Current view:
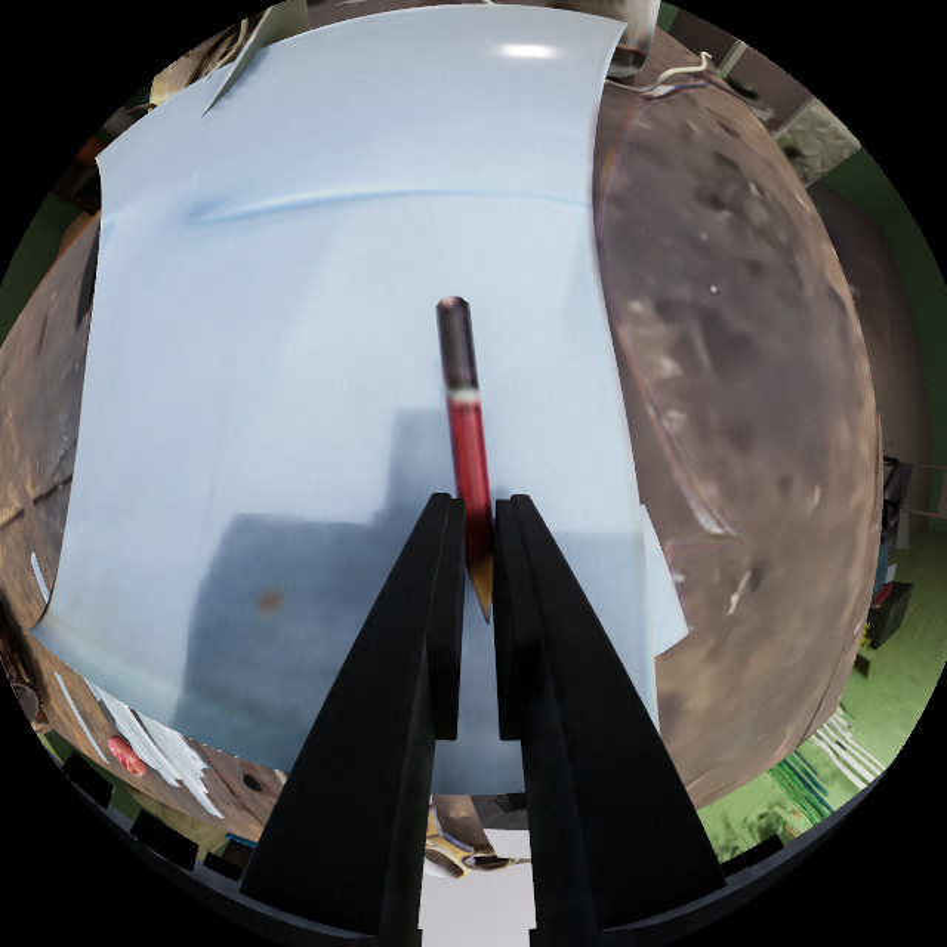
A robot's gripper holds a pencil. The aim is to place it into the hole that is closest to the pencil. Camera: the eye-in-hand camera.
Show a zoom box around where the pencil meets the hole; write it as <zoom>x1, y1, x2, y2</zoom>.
<zoom>290, 480, 740, 930</zoom>
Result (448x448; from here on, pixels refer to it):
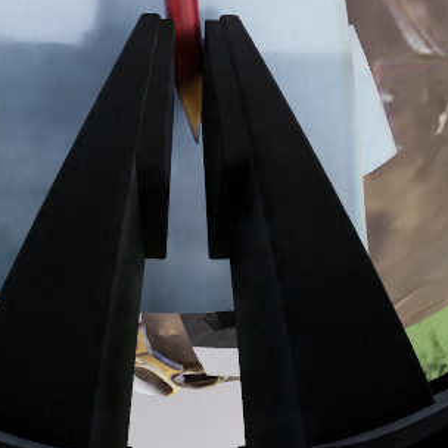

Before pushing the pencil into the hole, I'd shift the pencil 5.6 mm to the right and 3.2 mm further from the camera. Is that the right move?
No. That move goes the wrong way. Swing the pencil's back end 6° to the left and 2° further from the camera, pivoting on its leading end. Move the pencil 5.6 mm to the left and 3.2 mm further from the camera. Then push it straight in.

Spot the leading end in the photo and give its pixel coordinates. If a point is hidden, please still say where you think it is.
x=197, y=143

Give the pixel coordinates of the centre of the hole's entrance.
x=224, y=316

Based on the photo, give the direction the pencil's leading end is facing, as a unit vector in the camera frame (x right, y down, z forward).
[0.11, 0.99, 0.10]

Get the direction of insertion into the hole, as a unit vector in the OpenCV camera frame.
[0.22, 0.97, 0.06]

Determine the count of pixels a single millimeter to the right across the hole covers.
2.9

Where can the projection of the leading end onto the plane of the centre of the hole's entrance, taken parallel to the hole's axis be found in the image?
x=242, y=318
